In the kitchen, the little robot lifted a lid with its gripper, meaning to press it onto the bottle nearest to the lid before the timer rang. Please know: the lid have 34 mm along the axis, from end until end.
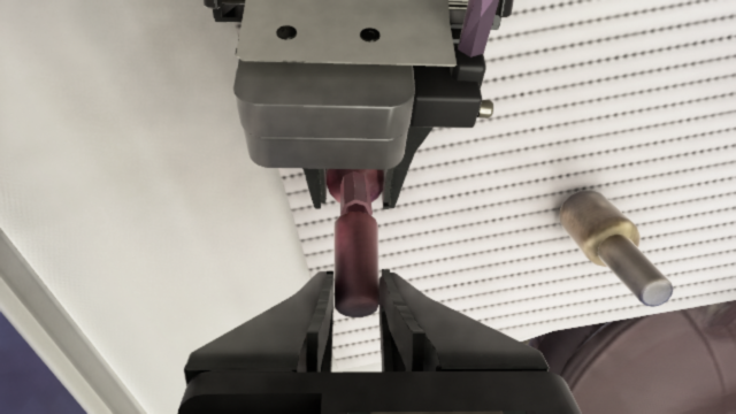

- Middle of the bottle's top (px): (356, 214)
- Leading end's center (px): (355, 224)
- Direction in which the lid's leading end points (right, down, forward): [-0.02, -0.78, 0.63]
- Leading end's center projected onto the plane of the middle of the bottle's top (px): (355, 207)

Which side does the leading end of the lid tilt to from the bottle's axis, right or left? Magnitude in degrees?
Right, 1°

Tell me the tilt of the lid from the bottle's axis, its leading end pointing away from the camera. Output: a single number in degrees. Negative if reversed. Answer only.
-26

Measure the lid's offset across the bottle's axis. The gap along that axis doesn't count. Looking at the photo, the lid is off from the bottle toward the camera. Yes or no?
Yes

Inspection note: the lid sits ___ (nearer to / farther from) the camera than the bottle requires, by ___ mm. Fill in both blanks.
Nearer to, 3 mm
